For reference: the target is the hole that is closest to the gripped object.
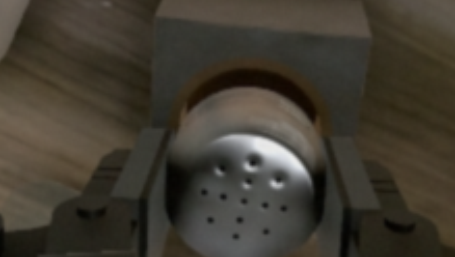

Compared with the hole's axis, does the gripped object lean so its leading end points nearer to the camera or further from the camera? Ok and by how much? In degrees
further, 10 deg
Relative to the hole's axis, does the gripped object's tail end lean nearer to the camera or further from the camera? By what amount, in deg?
nearer, 10 deg
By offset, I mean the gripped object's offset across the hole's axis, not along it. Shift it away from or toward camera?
Away
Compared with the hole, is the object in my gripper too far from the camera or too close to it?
It's too close to the camera.
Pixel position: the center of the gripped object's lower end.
[246, 157]
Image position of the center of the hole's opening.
[249, 130]
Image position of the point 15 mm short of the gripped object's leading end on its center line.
[245, 188]
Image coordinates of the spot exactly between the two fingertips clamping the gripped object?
[244, 186]
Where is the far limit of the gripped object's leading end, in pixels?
[241, 224]
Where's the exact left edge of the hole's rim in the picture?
[179, 124]
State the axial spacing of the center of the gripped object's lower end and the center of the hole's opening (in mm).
17.0 mm
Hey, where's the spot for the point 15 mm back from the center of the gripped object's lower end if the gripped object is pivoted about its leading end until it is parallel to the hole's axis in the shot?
[243, 198]
